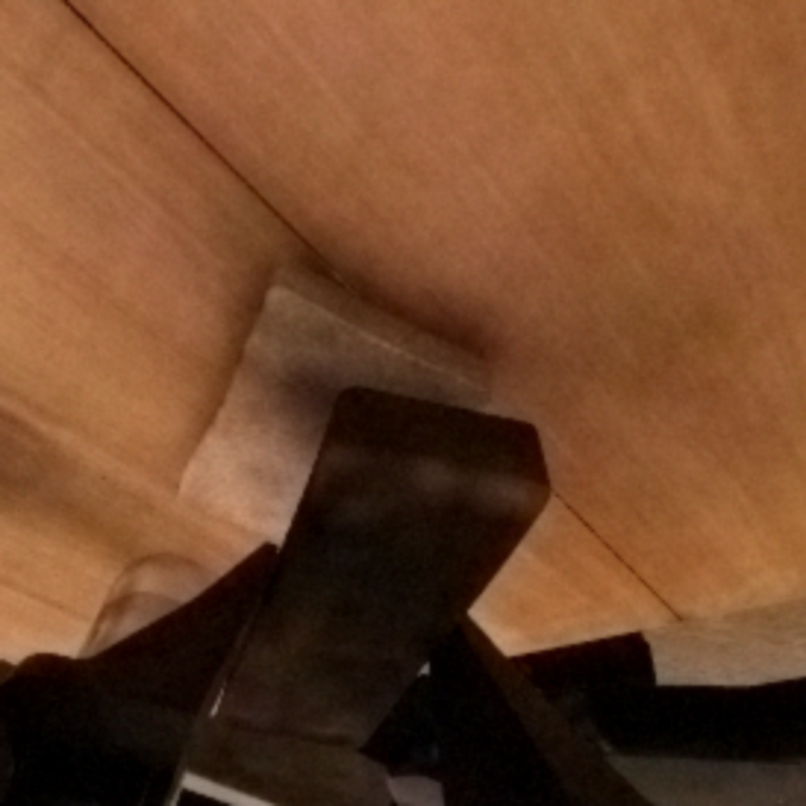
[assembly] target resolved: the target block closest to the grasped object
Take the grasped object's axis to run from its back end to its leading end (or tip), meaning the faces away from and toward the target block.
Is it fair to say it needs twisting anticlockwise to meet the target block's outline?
No
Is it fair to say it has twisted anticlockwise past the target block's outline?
Yes
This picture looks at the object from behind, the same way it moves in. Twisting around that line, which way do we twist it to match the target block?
Clockwise.
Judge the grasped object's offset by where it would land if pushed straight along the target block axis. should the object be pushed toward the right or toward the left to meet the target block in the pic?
toward the left
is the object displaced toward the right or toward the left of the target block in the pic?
toward the right
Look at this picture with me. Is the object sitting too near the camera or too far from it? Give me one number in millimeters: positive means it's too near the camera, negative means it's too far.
-3 mm
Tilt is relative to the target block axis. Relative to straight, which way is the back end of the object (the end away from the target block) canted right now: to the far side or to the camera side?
Camera side
